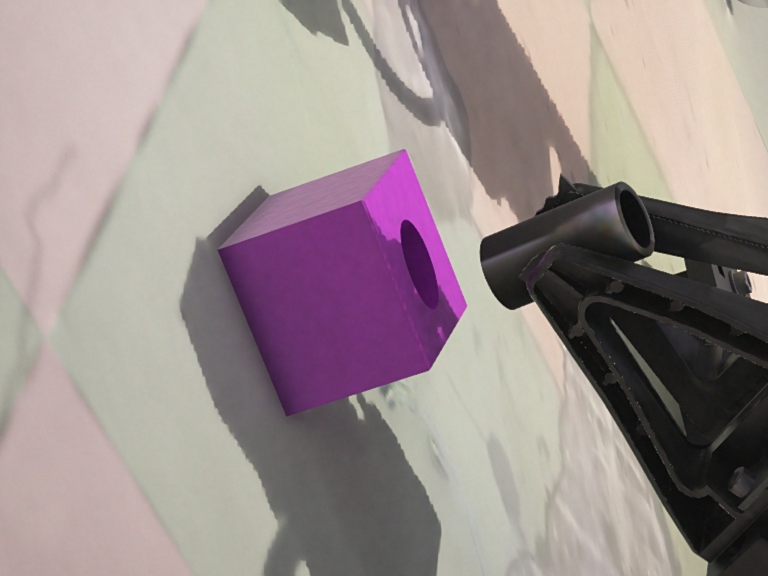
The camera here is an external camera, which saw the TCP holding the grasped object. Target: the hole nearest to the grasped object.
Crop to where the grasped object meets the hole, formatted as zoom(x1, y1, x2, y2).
zoom(390, 140, 730, 480)
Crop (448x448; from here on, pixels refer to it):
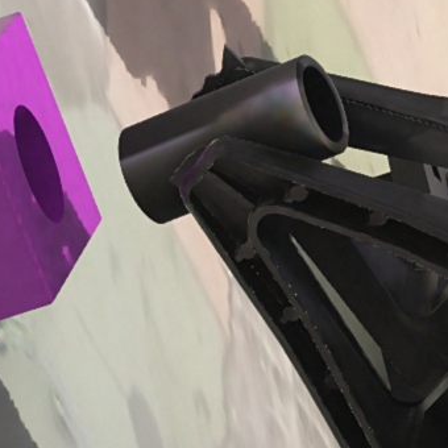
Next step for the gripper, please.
Tilt the grasped object's tail end 3° toward the bottom of the picture and 9° further from the camera, pivoting on its leading end. Move the grasped object 7.8 mm toward the top of the picture and 1.7 mm further from the camera. Then slide it straight in.
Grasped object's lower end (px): (143, 176)
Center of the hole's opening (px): (39, 164)
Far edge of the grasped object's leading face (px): (162, 169)
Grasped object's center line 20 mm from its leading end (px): (243, 135)
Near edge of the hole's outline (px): (23, 169)
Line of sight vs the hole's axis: 75°
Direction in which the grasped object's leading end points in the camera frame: [-0.84, 0.34, 0.43]
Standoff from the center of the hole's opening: 17.7 mm
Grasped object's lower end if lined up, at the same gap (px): (131, 133)
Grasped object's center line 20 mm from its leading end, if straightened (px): (251, 140)
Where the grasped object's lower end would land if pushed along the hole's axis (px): (50, 206)
